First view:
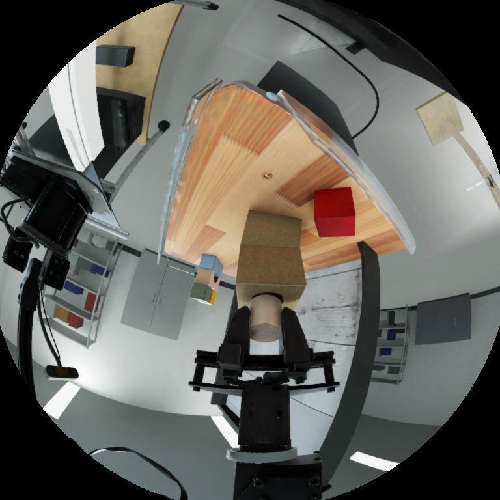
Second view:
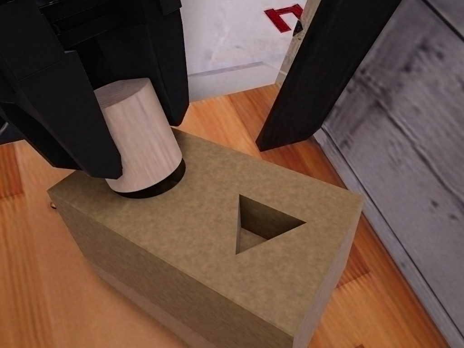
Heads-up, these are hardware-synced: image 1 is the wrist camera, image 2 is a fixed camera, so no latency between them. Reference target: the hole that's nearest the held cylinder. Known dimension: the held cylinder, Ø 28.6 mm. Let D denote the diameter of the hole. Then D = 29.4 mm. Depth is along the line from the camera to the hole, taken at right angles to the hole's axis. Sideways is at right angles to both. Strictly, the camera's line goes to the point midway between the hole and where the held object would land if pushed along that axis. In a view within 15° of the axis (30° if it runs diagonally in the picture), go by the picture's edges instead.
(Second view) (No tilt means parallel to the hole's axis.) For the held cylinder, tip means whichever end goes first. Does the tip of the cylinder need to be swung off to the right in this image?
No.

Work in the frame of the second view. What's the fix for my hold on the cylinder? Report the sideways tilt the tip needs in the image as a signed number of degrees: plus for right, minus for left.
-9.6°

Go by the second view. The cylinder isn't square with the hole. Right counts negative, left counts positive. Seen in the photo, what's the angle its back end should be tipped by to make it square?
-9.6°

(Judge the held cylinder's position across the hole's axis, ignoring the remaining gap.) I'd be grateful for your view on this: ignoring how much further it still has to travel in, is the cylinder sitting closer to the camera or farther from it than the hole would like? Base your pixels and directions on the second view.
closer

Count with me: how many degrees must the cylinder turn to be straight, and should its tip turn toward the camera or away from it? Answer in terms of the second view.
12.0 degrees, away from the camera.
